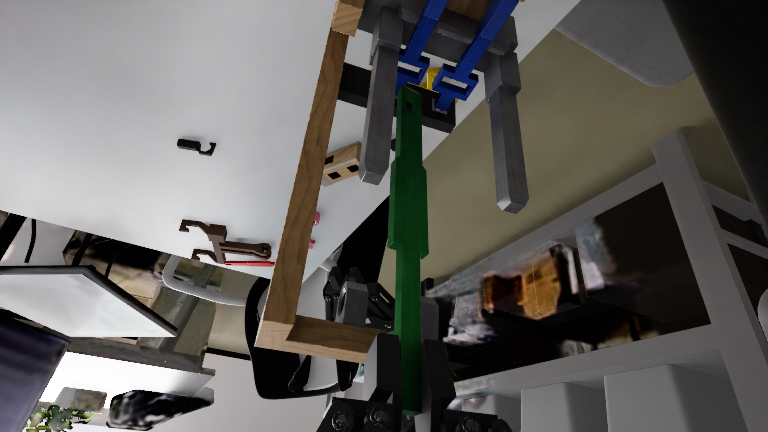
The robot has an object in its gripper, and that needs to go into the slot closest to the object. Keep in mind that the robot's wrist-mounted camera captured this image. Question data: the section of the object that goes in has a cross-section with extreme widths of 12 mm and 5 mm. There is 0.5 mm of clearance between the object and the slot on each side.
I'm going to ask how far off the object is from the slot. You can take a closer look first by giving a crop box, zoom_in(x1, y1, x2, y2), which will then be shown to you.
zoom_in(340, 50, 480, 190)
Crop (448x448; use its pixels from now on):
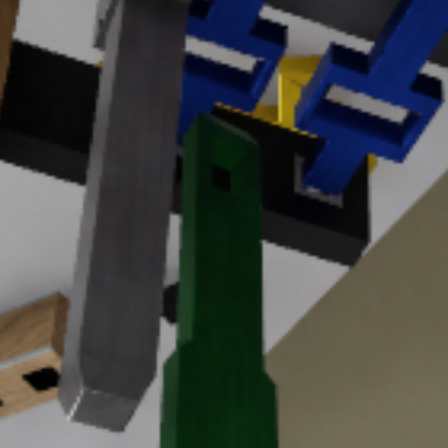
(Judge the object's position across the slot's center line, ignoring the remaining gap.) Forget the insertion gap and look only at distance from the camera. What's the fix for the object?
Move it away from the camera.
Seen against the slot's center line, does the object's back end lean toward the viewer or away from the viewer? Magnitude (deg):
toward, 6°
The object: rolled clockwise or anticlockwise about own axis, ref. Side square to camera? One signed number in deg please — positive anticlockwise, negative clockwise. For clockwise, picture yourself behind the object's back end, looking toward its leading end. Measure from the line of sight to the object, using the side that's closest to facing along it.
-31
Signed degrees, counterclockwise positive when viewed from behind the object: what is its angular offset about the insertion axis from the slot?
-10
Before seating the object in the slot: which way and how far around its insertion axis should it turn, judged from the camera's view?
counterclockwise 10°
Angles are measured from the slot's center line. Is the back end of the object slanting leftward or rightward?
It slants rightward.
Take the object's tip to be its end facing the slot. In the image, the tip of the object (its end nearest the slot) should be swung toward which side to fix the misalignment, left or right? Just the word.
right
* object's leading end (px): (221, 126)
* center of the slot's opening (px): (211, 63)
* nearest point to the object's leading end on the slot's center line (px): (205, 135)
